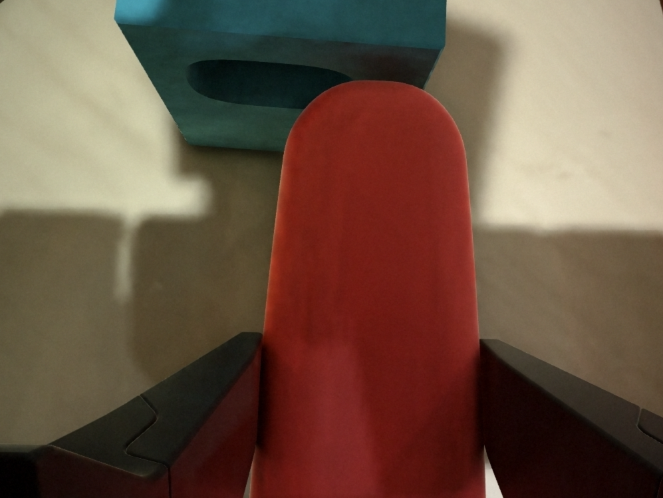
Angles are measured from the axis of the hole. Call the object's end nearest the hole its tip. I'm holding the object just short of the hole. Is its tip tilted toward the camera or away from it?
Toward the camera.
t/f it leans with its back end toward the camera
false
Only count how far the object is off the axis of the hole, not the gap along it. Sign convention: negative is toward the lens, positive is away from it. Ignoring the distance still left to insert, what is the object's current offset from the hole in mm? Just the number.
-10.6
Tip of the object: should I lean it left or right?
Right.
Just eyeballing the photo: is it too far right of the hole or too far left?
It's too far right.
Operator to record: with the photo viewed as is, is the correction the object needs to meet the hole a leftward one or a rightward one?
Leftward
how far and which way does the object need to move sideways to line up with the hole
20.9 mm left
